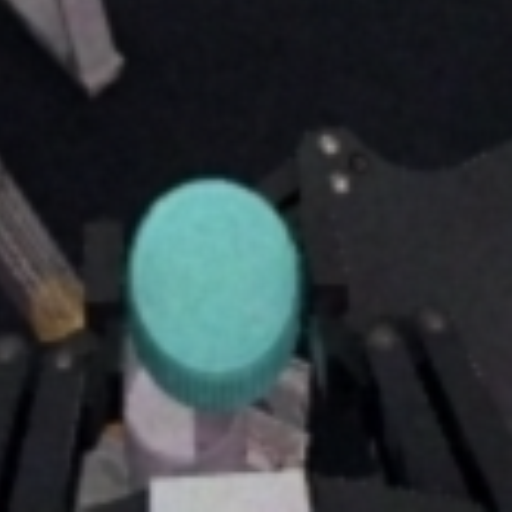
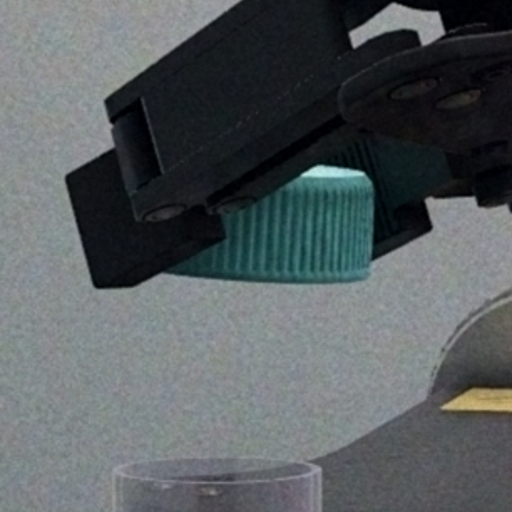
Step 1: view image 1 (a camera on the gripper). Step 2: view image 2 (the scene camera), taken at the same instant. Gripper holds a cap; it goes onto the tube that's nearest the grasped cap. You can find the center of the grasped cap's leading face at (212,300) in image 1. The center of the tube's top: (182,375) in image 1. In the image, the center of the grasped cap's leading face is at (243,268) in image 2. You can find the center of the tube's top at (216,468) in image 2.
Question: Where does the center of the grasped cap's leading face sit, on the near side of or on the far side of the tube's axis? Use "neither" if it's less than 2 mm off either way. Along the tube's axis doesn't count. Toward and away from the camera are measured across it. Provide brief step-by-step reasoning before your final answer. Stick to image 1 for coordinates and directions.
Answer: Image 1: leading end at (212,300), tube at (182,375)
Image 2: leading end at (243,268), tube at (216,468)
Let g be the gap along the axis, d the offset away from image 1's camera, and s the offset to the right in image 1
s ≈ 6.4 mm
In image 1 it looks 11.0 mm out along the axis: 0.38 g + 0.93 d - 0.03 s = 11.0
In image 2 it looks 27.0 mm out along the axis: 0.99 g + 0.09 d + 0.08 s = 27.0
Solving: g = 26.7 mm, d = 1.1 mm
Answer: neither

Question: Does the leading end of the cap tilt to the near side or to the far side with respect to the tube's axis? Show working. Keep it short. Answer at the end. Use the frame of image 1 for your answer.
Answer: If it were straight, the cap would be seen about 25° from end-on
It's seen about 20° from end-on
Its rear end leans 25 - 20 = 5° to the near side, so its leading end points to the far side
Answer: far side

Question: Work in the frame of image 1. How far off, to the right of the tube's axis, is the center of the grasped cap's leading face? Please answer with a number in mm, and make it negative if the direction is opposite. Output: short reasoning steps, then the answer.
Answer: Leading end at (212,300), tube at (182,375)
Gap along the axis ≈ 26.5 mm
Pushed straight on, it lands at (212,367)
Its miss has a component of 30.5 px right
Scale that way ≈ 4.74 px/mm
Offset = 30.5 / 4.74 = 6.4 mm
Answer: 6.4

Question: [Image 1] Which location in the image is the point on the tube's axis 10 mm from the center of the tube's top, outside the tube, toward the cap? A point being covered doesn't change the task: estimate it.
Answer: (181,351)

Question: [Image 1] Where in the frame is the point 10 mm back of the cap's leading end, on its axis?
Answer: (213,278)

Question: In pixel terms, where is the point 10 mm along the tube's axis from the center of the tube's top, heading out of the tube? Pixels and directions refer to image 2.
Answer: (216,393)

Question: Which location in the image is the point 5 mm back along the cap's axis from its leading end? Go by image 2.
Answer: (246,231)

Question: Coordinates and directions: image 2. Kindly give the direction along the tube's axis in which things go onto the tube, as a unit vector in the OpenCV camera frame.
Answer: [0.01, 1.00, 0.08]

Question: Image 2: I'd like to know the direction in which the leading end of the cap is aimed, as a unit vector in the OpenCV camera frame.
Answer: [-0.06, 0.99, 0.15]

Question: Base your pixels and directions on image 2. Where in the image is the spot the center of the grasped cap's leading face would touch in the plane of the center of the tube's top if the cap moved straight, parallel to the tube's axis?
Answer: (244,463)

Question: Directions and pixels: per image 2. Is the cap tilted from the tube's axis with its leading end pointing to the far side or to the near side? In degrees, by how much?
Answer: far side, 4 degrees

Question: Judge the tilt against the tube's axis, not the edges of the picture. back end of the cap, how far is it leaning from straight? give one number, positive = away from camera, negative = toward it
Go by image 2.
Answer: -4°
